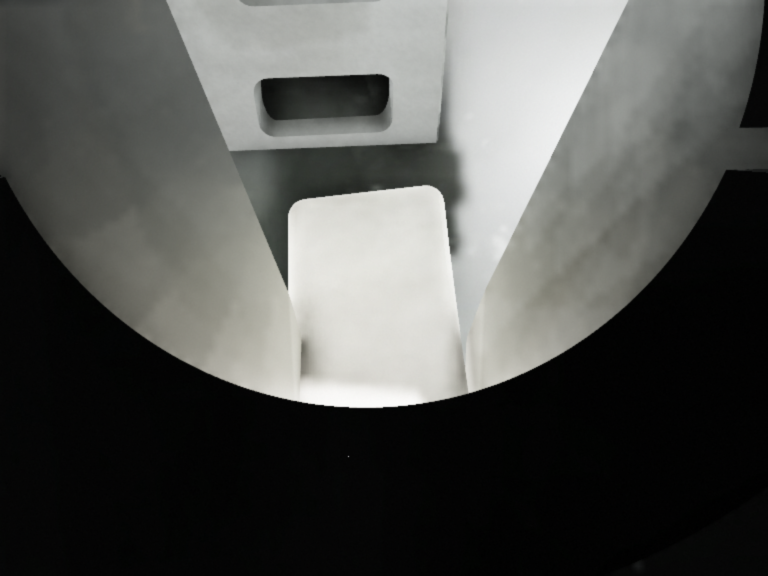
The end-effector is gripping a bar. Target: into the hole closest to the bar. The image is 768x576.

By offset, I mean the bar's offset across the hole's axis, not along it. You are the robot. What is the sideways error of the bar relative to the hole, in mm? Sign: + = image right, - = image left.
+7.1 mm
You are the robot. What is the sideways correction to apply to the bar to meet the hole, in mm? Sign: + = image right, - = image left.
-7.1 mm
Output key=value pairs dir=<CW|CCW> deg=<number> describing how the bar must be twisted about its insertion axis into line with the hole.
dir=CW deg=7
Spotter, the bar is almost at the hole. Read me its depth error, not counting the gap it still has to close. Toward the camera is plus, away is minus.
+1.8 mm
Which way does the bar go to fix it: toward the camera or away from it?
Away from the camera, 1.8 mm.
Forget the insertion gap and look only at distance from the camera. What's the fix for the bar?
Move it away from the camera.
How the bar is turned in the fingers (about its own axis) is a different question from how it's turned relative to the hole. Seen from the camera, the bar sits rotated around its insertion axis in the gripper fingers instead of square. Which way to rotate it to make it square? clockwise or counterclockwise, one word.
clockwise
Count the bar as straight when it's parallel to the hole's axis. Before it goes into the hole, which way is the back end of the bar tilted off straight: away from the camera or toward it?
The back end is tilted 8° away from the camera.
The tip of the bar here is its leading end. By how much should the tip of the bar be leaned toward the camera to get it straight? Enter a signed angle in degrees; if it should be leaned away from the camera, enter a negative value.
-8°
